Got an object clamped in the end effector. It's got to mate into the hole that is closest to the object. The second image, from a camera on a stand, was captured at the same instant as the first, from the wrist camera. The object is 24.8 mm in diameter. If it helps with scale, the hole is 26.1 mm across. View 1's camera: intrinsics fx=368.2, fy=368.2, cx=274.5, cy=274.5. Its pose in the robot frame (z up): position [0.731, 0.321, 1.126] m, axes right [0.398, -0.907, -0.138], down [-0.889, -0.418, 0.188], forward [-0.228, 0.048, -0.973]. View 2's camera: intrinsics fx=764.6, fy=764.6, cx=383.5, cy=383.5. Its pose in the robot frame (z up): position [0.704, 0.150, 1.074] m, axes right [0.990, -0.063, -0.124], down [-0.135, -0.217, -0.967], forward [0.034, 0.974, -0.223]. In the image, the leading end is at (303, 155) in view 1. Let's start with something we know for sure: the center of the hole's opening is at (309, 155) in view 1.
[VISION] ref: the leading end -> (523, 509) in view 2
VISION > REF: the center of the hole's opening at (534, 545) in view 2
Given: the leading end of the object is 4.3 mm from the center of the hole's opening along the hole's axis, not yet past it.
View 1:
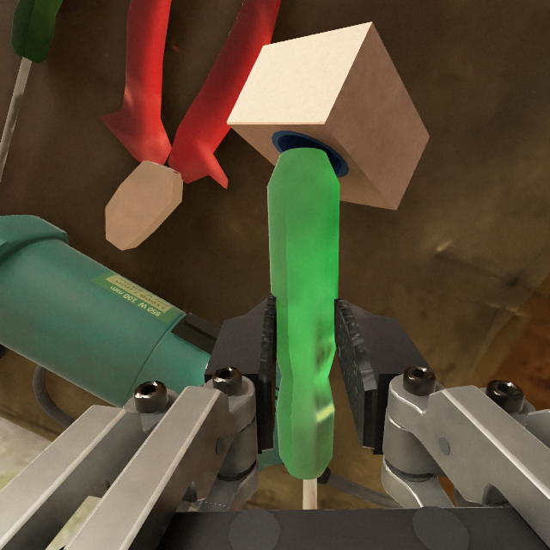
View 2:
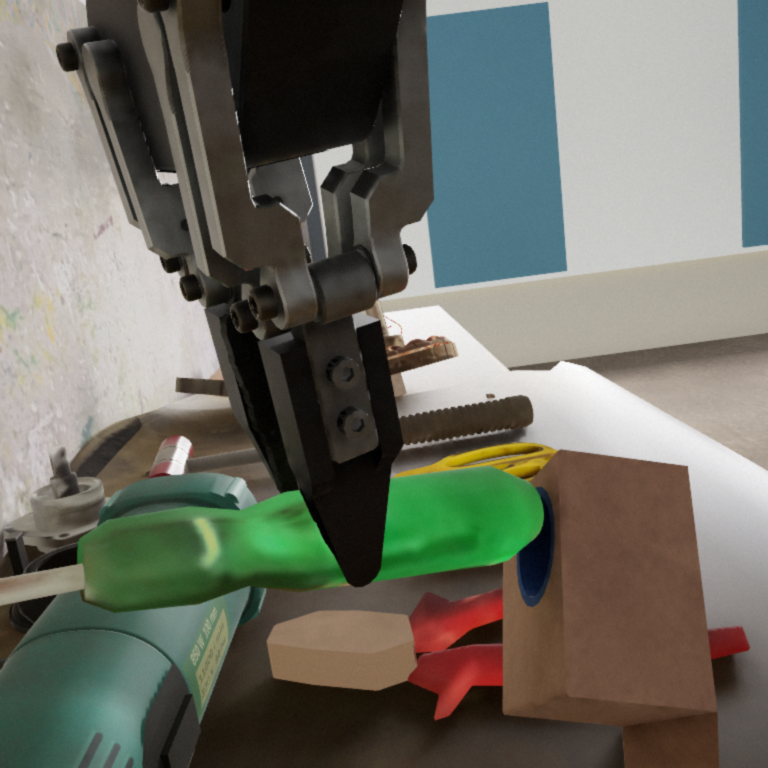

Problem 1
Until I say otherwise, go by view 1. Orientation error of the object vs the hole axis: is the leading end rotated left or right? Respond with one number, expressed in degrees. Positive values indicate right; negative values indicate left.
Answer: -25.4

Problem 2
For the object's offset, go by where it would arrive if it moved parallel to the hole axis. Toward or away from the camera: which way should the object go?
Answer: Away from the camera

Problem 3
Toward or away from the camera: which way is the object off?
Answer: Toward the camera
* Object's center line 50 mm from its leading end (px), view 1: (304, 299)
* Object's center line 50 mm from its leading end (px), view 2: (353, 534)
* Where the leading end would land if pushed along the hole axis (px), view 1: (308, 144)
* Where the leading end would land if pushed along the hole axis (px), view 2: (539, 511)

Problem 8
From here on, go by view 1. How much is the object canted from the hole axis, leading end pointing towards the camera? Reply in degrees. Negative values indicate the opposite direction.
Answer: 1.4

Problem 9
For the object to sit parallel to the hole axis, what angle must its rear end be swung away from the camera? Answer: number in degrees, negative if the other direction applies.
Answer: -1.4
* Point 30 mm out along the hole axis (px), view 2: (422, 532)
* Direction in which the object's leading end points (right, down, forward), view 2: [0.87, -0.04, 0.48]
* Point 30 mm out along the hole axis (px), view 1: (275, 228)
